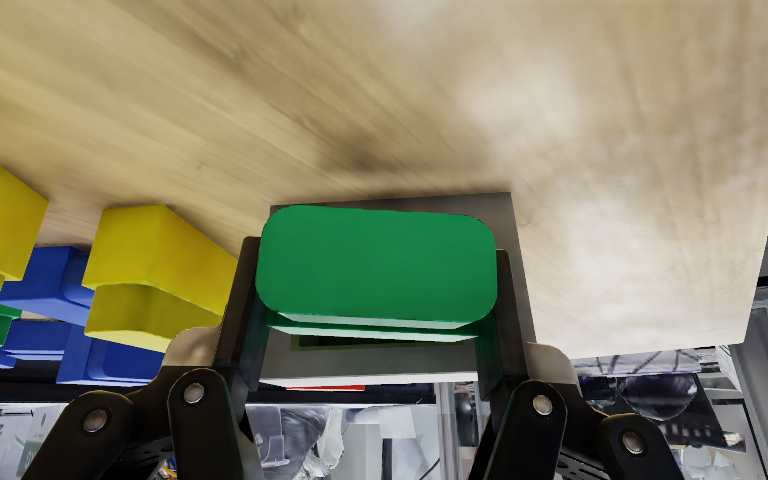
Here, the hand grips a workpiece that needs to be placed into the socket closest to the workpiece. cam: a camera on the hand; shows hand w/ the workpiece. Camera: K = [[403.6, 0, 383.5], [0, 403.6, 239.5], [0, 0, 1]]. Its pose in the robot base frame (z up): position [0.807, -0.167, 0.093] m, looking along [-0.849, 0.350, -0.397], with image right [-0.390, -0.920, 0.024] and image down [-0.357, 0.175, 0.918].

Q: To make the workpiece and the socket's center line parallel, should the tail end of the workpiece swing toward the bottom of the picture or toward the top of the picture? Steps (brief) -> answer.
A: Leading end at x=374, y=296
50 mm back along its center line: x=377, y=268
If it were straight, that would be at x=357, y=248
The difference has a component of 20.0 px toward the bottom of the picture
At about 3.43 px/mm, that's 20.0 / 3.43 = 5.8 mm
Its tail end leans asin(5.8 / 50) = 7° that way, so its leading end points toward the top of the picture
Final answer: Up
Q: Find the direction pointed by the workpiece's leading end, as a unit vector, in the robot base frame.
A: [-0.90, 0.42, -0.12]
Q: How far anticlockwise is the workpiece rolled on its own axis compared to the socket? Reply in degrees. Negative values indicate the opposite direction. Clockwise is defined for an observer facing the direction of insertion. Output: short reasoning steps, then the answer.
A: Across its leading end, its midline runs from x=292, y=292 to x=454, y=300
Matched to the socket, that would run from x=292, y=298 to x=454, y=294
So it's rolled about 4° clockwise
Final answer: -4
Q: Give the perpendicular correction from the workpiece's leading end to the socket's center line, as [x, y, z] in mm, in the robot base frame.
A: [0.2, 0.6, -0.1]
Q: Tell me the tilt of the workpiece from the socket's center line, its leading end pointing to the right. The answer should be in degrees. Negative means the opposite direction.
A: -6
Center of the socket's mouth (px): x=375, y=305
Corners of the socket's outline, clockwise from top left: x=302, y=272, x=448, y=265, x=455, y=340, x=298, y=346
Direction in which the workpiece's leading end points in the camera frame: [-0.04, 0.29, 0.96]
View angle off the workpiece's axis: 9°
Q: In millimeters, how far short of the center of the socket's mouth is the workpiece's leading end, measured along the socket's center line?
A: Can't tell exactly from nearly end-on: roughly 2 to 21 mm. A side view would help.
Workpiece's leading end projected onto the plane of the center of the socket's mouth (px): x=377, y=305
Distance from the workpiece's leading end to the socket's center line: 0.6 mm
